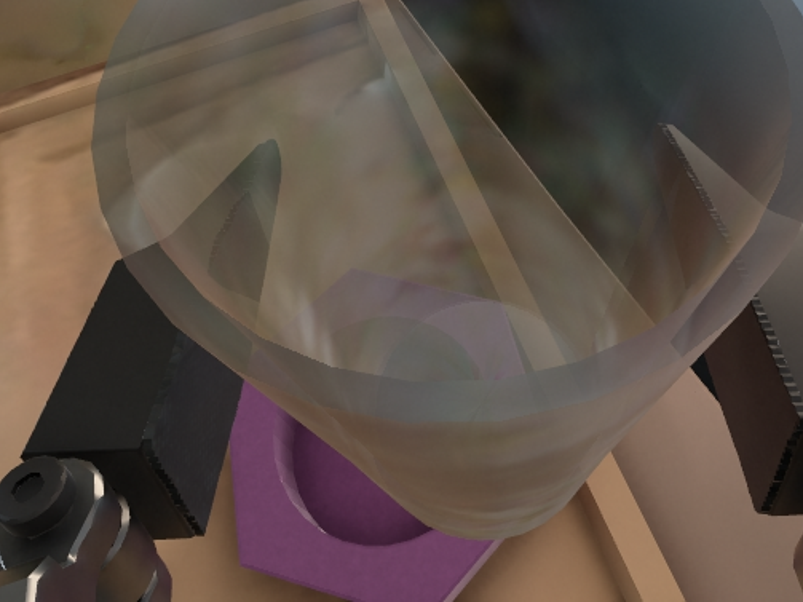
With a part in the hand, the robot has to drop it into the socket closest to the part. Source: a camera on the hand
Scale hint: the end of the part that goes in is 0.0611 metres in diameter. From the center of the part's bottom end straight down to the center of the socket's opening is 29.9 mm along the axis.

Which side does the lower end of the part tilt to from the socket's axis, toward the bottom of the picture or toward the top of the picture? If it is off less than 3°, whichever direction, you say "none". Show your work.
Lower end at [482, 409]
50 mm back along its center line: [477, 346]
If it were straight, that would be at [480, 343]
The difference has a component of 3.7 px toward the bottom of the picture
At about 4.86 px/mm, that's 3.7 / 4.86 = 0.8 mm
Its tail end leans asin(0.8 / 50) = 1° that way, so its lower end points toward the top of the picture
=> none
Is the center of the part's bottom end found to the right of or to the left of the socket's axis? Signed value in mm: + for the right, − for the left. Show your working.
Lower end at [482, 409], socket at [383, 421]
Gap along the axis ≈ 29.9 mm
Pushed straight in, it lands at [483, 436]
Its miss has a component of 100.9 px to the right
Scale that way ≈ 3.38 px/mm
Offset = 100.9 / 3.38 = 29.9 mm
=> 29.9
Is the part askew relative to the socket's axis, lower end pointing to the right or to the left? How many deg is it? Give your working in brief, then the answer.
Lower end at [482, 409]
50 mm back along its center line: [477, 346]
If it were straight, that would be at [480, 343]
The difference has a component of 2.4 px to the left
At about 4.95 px/mm, that's 2.4 / 4.95 = 0.5 mm
Its tail end leans asin(0.5 / 50) = 1° that way, so its lower end points to the right
=> right, 1°
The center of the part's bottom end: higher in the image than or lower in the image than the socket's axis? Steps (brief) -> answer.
Lower end at [482, 409], socket at [383, 421]
Gap along the axis ≈ 29.9 mm
Pushed straight in, it lands at [483, 436]
Its miss has a component of 15.9 px toward the bottom of the picture
Scale that way ≈ 3.55 px/mm
Offset = 15.9 / 3.55 = 4.5 mm
=> lower
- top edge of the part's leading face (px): [481, 298]
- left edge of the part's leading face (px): [367, 410]
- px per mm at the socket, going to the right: 3.4
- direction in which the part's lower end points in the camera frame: [0.04, 0.56, 0.83]
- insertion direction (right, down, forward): [0.03, 0.57, 0.82]
